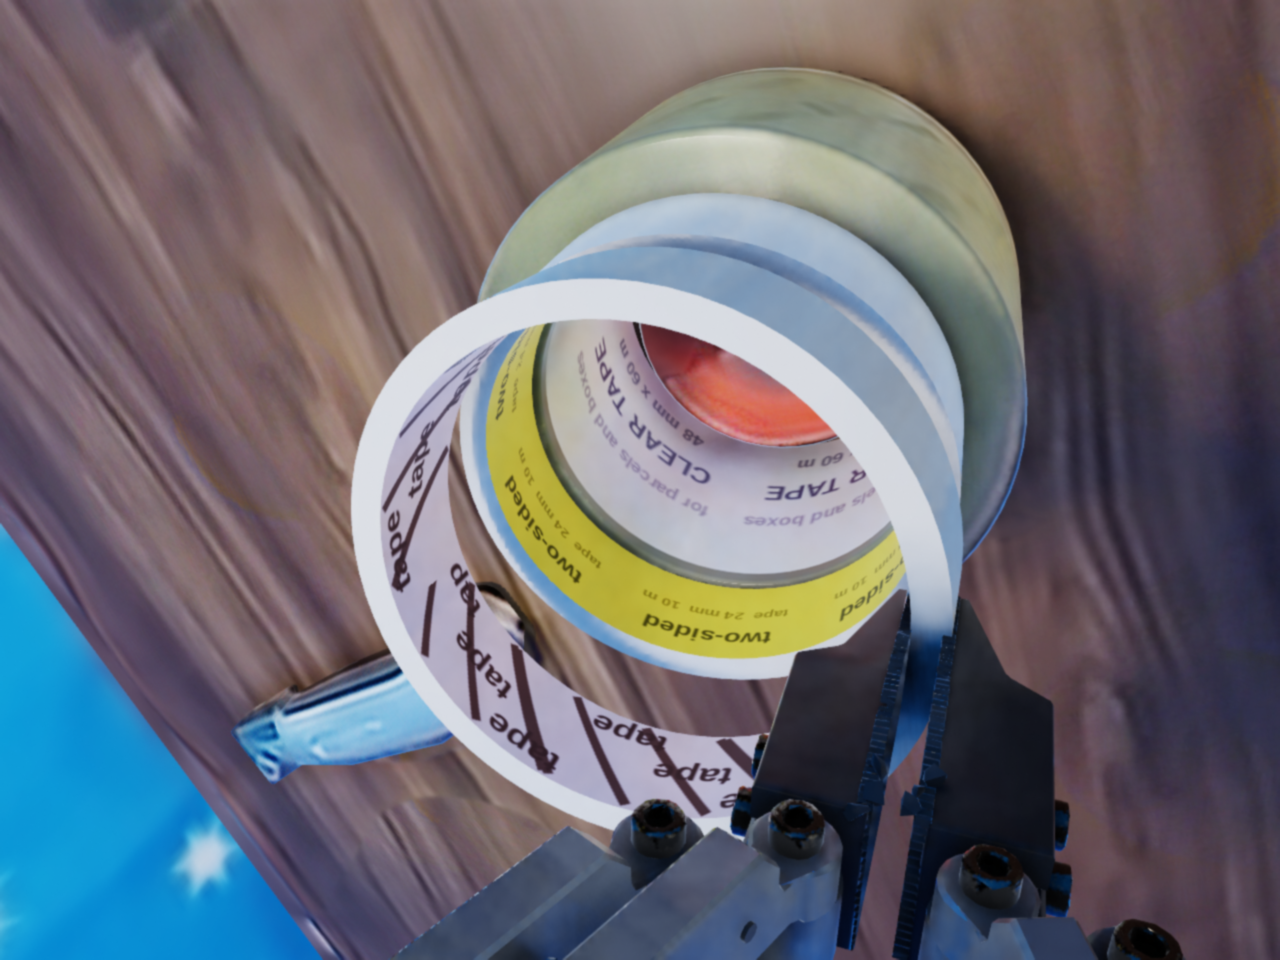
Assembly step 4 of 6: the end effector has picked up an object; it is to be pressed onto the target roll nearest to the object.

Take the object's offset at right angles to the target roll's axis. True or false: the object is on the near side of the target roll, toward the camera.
True
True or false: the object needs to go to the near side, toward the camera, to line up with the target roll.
False
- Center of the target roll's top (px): (693, 483)
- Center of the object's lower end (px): (668, 530)
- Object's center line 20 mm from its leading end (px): (627, 586)
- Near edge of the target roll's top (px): (800, 259)
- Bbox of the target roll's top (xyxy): [458, 232, 958, 677]
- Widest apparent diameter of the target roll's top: 515 px
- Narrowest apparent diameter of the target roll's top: 428 px
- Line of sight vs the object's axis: 32 degrees
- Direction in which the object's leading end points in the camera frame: [0.34, -0.39, 0.86]
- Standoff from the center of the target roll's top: 17.5 mm
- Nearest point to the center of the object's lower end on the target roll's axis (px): (669, 535)
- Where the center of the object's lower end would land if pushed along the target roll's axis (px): (693, 478)
